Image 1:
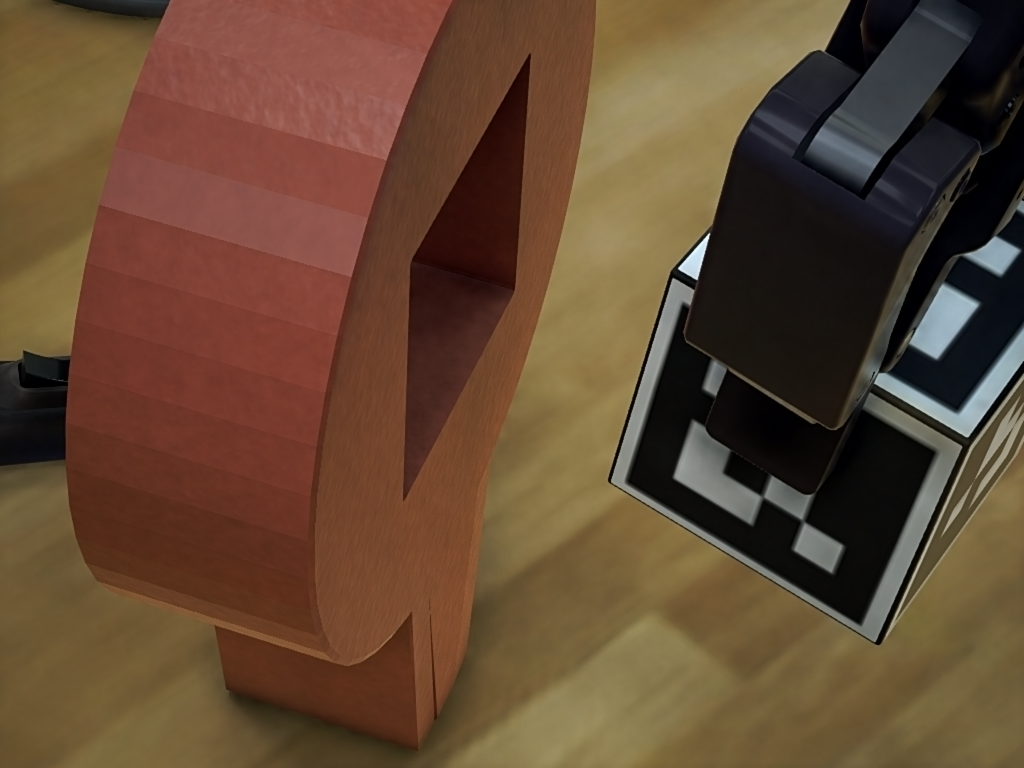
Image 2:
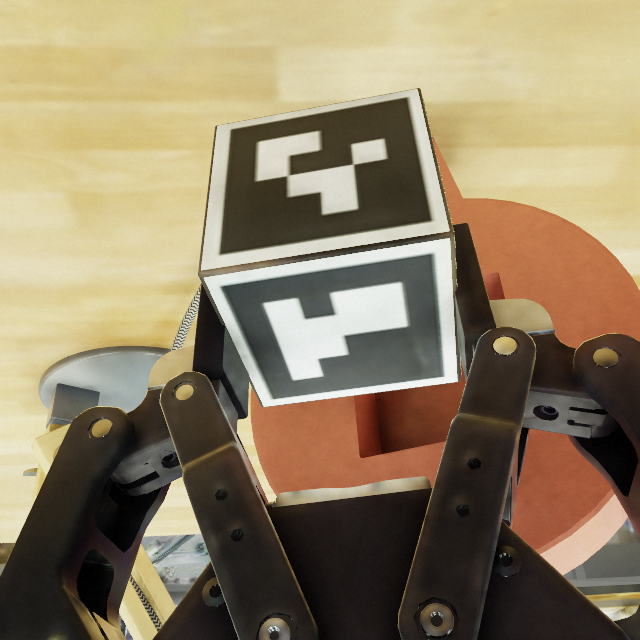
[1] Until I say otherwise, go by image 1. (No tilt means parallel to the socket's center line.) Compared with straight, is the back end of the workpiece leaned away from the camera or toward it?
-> Toward the camera
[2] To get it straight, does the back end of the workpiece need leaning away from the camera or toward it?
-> Away from the camera
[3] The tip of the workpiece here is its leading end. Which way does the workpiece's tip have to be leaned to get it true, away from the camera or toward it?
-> Toward
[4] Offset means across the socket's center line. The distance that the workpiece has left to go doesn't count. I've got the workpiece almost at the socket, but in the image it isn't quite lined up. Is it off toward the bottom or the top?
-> top
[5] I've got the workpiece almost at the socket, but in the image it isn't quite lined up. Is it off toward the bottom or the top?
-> top
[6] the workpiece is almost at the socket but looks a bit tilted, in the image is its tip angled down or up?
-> its tip is angled up.
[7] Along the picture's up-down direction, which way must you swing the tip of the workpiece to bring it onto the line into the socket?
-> Downward
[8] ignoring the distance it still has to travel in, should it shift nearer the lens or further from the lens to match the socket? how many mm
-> nearer the lens, 8.7 mm
